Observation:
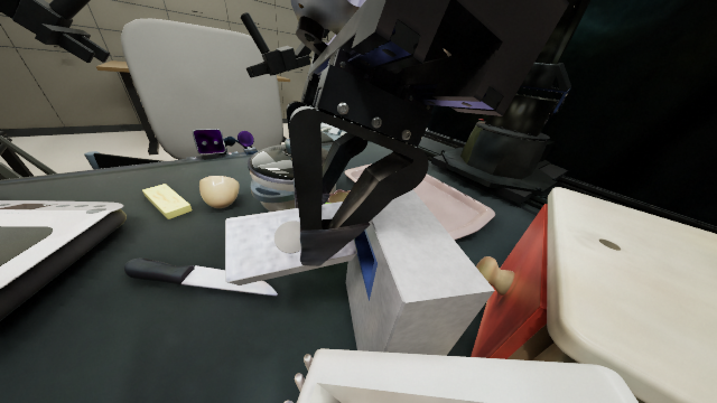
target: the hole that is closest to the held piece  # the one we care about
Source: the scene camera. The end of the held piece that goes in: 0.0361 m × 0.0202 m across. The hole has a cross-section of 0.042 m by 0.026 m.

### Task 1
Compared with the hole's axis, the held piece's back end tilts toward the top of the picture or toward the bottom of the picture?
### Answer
down
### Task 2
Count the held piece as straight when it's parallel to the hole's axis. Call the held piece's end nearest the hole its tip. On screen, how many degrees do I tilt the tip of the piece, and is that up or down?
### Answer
7.4°, down
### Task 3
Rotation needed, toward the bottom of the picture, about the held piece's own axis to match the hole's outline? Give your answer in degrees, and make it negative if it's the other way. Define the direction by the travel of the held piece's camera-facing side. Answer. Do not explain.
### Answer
-31.0
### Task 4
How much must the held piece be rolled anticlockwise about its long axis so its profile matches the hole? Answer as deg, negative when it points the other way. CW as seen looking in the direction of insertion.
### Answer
31.0
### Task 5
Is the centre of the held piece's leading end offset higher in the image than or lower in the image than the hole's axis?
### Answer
higher
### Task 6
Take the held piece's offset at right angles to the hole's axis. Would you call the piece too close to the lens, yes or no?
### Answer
No
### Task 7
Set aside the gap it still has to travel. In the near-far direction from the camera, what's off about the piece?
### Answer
It's too far from the camera.
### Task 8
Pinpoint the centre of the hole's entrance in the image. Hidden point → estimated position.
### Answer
[362, 248]
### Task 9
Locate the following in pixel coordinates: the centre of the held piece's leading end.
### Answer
[348, 231]
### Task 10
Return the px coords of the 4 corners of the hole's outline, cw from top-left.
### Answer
[358, 211], [374, 260], [367, 291], [354, 240]
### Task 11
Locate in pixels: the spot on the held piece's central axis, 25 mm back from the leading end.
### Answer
[311, 237]
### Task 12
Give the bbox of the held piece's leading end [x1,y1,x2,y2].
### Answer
[341, 200, 357, 260]
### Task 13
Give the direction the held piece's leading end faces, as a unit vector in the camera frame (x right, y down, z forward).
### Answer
[0.95, -0.14, 0.27]
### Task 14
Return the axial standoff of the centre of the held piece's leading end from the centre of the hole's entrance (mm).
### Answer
6
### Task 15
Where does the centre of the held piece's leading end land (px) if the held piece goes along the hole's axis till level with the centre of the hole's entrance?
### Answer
[357, 230]
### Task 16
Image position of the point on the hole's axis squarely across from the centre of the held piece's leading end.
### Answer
[353, 249]
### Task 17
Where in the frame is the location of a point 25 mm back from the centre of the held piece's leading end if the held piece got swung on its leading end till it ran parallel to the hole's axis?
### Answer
[311, 233]
